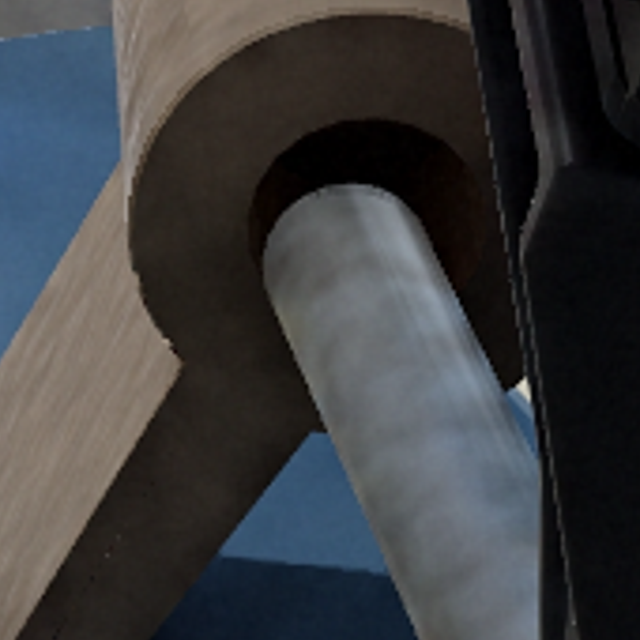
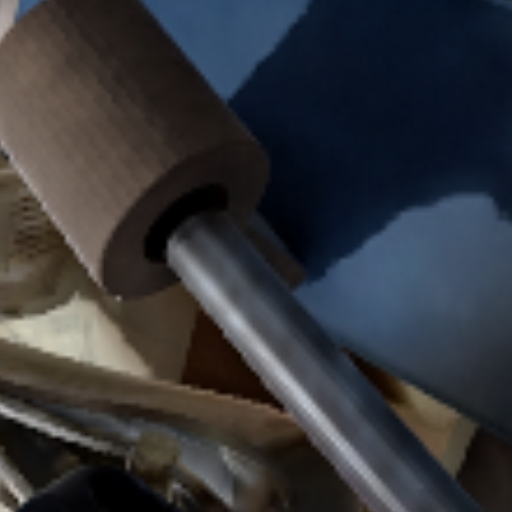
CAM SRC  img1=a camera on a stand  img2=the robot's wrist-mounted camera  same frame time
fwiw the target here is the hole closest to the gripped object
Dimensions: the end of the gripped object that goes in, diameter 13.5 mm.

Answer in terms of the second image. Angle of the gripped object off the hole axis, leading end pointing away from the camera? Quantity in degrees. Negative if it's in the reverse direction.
+8.6
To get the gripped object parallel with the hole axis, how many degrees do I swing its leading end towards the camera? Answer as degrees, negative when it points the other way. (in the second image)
+8.6
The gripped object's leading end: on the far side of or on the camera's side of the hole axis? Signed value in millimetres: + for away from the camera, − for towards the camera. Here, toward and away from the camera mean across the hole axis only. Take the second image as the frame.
+2.8
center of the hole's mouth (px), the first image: [367, 226]
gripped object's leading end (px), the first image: [343, 258]
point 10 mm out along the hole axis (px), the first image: [373, 282]
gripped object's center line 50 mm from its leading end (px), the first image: [450, 488]
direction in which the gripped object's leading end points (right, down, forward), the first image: [-0.13, -0.35, 0.93]
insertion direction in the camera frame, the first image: [-0.02, -0.45, 0.89]
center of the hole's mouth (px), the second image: [186, 223]
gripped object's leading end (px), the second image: [194, 235]
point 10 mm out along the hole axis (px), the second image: [214, 259]
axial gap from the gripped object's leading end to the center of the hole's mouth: 1.7 mm
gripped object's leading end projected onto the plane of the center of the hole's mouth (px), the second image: [189, 229]
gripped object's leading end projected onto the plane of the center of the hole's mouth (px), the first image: [342, 248]
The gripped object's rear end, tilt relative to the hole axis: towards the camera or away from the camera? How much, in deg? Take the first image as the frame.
towards, 5.1 deg
